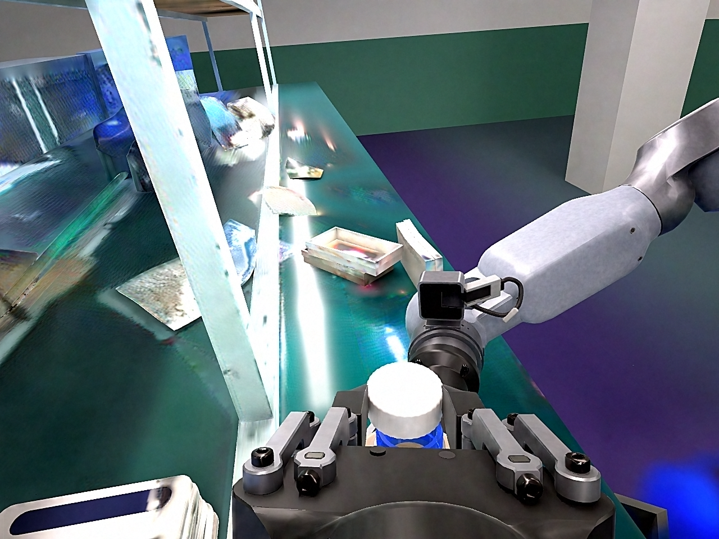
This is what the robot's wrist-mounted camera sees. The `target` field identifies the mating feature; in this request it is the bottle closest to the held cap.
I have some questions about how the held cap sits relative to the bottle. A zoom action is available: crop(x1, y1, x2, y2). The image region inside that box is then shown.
crop(350, 360, 480, 490)
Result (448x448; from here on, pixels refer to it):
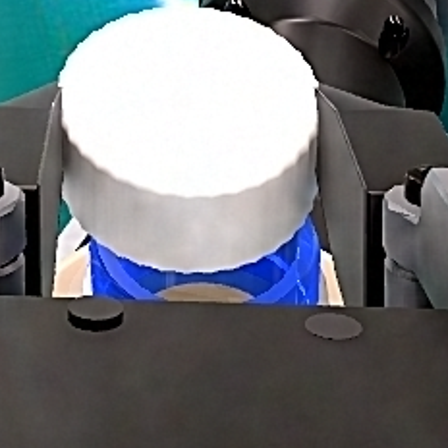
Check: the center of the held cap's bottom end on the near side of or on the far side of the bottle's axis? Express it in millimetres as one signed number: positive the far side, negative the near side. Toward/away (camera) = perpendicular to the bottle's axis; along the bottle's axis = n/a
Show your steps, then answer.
Bottom at (186, 169), bottle at (203, 230)
Gap along the axis ≈ 2.5 mm
Pushed straight on, it lands at (187, 182)
Its miss has a component of 47.1 px to the far side
Scale that way ≈ 5.42 px/mm
Offset = 47.1 / 5.42 = 8.7 mm
So: 8.7
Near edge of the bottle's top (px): (206, 320)
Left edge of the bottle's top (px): (94, 228)
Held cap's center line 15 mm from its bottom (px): (188, 90)
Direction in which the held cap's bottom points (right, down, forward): [0.04, 0.87, 0.48]
